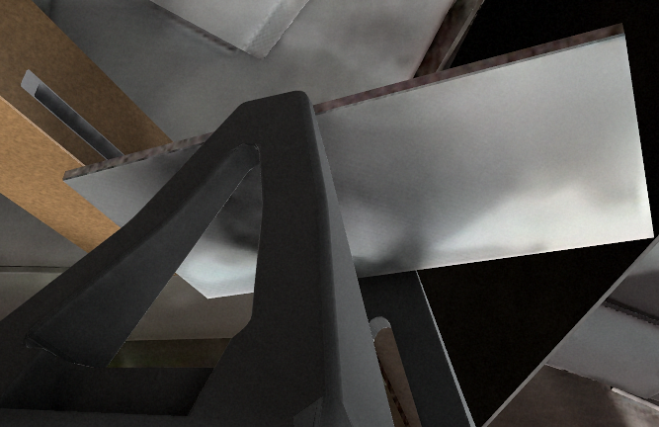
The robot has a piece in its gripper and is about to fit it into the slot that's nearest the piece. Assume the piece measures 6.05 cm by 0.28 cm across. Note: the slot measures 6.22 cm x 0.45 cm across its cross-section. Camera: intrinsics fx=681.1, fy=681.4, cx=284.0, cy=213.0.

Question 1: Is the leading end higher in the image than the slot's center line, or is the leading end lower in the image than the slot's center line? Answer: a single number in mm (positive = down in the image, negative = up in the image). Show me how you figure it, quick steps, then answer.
Leading end at (145, 242), slot at (125, 165)
Gap along the axis ≈ 2.2 mm
Pushed straight in, it lands at (138, 243)
Its miss has a component of 78.5 px down in the image
Scale that way ≈ 3.9 px/mm
Offset = 78.5 / 3.9 = 20.1 mm
=> 20.1
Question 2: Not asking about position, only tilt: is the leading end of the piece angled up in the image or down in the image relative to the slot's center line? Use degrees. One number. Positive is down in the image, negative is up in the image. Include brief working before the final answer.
Leading end at (145, 242)
50 mm back along its center line: (322, 208)
If it were straight, that would be at (320, 216)
The difference has a component of 6.9 px up in the image
At about 4.49 px/mm, that's 6.9 / 4.49 = 1.5 mm
Its tail end leans asin(1.5 / 50) = 2° that way, so its leading end points down in the image
=> 2
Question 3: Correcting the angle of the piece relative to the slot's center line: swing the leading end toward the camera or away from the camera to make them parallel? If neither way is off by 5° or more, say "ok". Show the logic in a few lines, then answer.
If it were straight, the piece would be seen about 50° from end-on
It's seen about 52° from end-on
Its tail end leans 52 - 50 = 2° away from the camera, so its leading end points toward the camera
=> ok
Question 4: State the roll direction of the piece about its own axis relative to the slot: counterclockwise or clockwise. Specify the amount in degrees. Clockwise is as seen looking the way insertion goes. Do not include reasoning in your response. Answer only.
clockwise, 1°
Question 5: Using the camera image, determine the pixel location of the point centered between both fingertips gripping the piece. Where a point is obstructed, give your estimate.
(340, 195)
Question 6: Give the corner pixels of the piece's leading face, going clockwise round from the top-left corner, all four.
(66, 170), (209, 289), (207, 298), (63, 180)
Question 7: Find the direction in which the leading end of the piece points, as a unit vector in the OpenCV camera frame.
[-0.88, 0.17, 0.44]
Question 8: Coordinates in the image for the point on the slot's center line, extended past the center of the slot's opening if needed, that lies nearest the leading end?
(132, 164)
